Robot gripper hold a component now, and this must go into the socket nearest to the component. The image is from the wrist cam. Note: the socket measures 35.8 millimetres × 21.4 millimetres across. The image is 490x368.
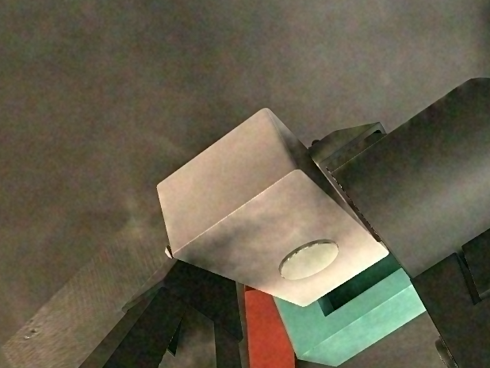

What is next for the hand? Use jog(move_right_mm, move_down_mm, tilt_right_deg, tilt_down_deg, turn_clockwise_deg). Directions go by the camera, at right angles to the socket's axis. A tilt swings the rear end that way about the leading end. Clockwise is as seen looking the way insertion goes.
jog(-1.9, -1.3, 0, -1, -1)
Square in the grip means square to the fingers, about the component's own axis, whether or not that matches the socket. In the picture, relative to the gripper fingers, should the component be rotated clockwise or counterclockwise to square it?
It should be rotated counterclockwise.
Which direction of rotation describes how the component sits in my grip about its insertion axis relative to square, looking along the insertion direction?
Clockwise
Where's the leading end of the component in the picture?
(333, 255)
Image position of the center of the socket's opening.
(350, 268)
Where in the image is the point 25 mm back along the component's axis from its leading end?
(302, 234)
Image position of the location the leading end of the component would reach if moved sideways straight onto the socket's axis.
(328, 252)
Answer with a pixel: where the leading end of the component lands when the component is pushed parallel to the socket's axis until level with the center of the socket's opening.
(355, 270)
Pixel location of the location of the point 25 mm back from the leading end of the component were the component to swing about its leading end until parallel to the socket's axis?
(302, 232)
